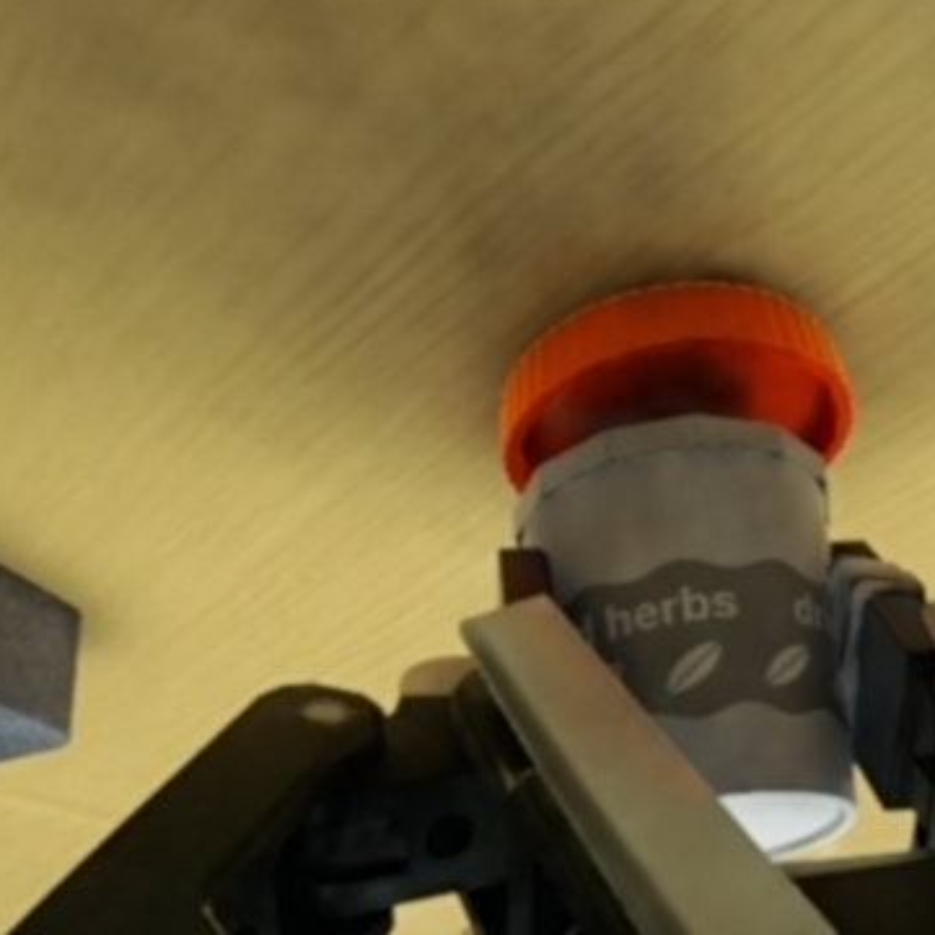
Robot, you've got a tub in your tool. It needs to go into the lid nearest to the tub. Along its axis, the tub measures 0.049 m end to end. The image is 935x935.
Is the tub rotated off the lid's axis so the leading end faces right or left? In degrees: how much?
1 degree right
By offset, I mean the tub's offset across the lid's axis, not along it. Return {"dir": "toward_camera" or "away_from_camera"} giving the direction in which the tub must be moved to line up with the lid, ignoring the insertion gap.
{"dir": "toward_camera"}
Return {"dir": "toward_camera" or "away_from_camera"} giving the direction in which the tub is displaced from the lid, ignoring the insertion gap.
{"dir": "away_from_camera"}
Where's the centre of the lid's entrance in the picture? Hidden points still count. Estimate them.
(681, 447)
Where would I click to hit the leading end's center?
(671, 505)
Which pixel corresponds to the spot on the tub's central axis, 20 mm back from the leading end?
(689, 631)
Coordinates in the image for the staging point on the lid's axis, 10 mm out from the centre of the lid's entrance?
(691, 506)
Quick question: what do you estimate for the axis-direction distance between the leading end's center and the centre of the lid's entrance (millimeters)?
7.6
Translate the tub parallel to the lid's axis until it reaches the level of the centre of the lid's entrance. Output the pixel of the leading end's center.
(664, 461)
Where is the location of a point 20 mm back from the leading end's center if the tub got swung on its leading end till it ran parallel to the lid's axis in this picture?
(692, 631)
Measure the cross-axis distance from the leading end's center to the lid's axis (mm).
4.0
